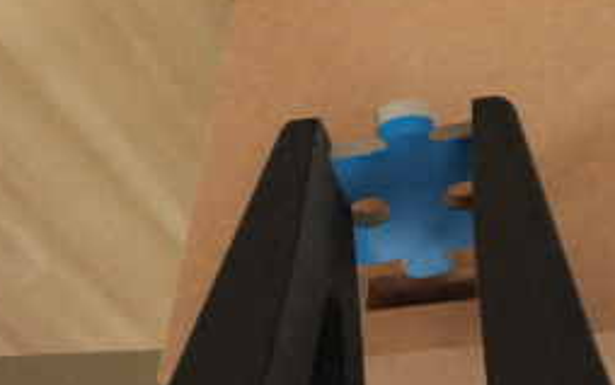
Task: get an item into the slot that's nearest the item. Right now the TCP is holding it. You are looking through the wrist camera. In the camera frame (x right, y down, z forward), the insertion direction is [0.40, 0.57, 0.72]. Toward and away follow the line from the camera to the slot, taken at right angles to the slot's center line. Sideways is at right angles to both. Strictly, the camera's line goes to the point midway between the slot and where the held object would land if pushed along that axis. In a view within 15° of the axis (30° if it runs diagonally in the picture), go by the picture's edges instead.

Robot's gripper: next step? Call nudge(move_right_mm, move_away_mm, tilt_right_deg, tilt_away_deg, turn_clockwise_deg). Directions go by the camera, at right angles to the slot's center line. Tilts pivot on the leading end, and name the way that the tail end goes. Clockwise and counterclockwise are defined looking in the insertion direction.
nudge(-0.3, 0.2, -14, 11, 13)
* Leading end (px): [428, 269]
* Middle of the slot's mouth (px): [438, 286]
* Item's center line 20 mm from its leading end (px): [411, 169]
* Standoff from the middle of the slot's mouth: 0.39 cm
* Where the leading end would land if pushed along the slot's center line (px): [441, 285]
